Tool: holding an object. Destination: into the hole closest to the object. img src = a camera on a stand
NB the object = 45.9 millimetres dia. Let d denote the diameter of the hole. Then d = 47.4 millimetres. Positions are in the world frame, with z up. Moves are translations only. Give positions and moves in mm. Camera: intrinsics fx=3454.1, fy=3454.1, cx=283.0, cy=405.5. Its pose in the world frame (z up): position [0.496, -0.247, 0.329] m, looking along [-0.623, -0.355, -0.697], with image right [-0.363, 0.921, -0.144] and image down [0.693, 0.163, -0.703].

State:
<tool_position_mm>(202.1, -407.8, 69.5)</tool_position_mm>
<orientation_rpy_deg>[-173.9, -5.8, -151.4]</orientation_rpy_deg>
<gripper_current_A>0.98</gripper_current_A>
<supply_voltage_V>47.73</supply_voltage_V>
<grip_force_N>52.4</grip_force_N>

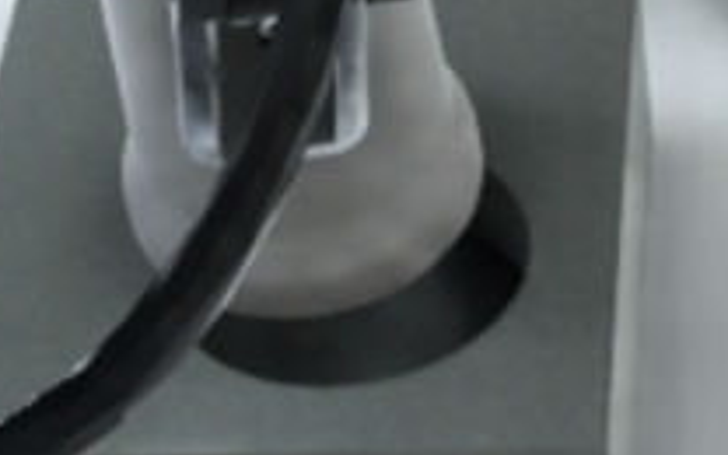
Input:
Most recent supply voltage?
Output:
47.73 V
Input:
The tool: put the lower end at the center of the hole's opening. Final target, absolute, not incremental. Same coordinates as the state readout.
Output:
(208.1, -400.8, 64.2)
